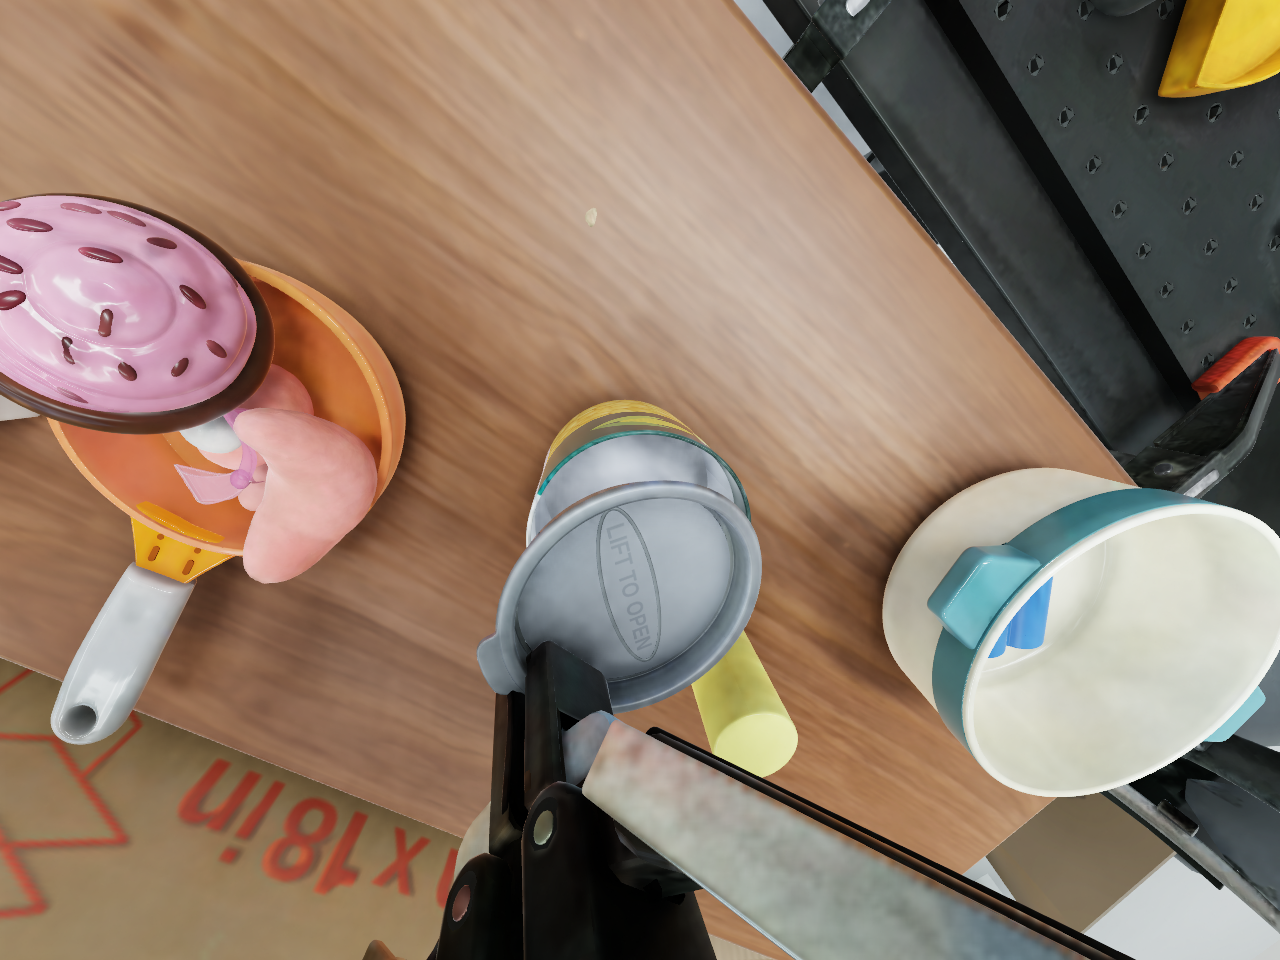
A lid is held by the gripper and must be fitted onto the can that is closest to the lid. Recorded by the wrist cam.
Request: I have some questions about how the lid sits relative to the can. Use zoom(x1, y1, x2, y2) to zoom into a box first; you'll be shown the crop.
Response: zoom(390, 240, 910, 760)
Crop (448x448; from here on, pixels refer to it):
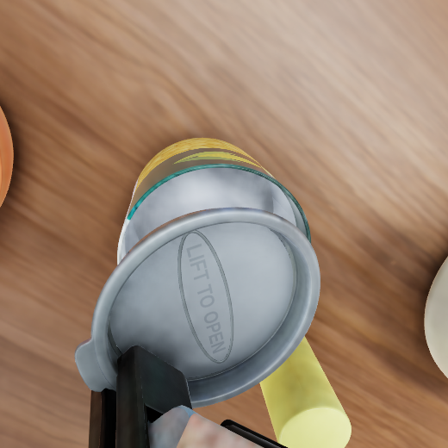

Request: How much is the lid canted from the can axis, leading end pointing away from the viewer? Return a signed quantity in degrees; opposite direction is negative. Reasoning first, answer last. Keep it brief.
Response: Leading end at [207, 300]
10 mm back along its center line: [218, 321]
If it were straight, that would be at [210, 319]
The difference has a component of 4.0 px away from the viewer
At about 3.12 px/mm, that's 4.0 / 3.12 = 1.3 mm
Its tail end leans asin(1.3 / 10) = 7° that way, so its leading end points toward the viewer
Answer: -7

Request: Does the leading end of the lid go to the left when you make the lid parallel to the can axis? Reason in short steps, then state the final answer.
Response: Leading end at [207, 300]
10 mm back along its center line: [218, 321]
If it were straight, that would be at [210, 319]
The difference has a component of 7.0 px to the right
At about 3.68 px/mm, that's 7.0 / 3.68 = 1.9 mm
Its tail end leans asin(1.9 / 10) = 11° that way, so its leading end points to the left
Answer: No

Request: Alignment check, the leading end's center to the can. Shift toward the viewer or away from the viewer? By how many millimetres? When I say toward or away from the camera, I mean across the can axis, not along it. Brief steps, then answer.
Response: Leading end at [207, 300], can at [216, 258]
Gap along the axis ≈ 16.4 mm
Pushed straight on, it lands at [202, 273]
Its miss has a component of 11.4 px away from the viewer
Scale that way ≈ 2.69 px/mm
Offset = 11.4 / 2.69 = 4.2 mm
Answer: Toward, 4.2 mm

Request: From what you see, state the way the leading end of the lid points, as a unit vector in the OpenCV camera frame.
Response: [-0.32, -0.38, 0.87]
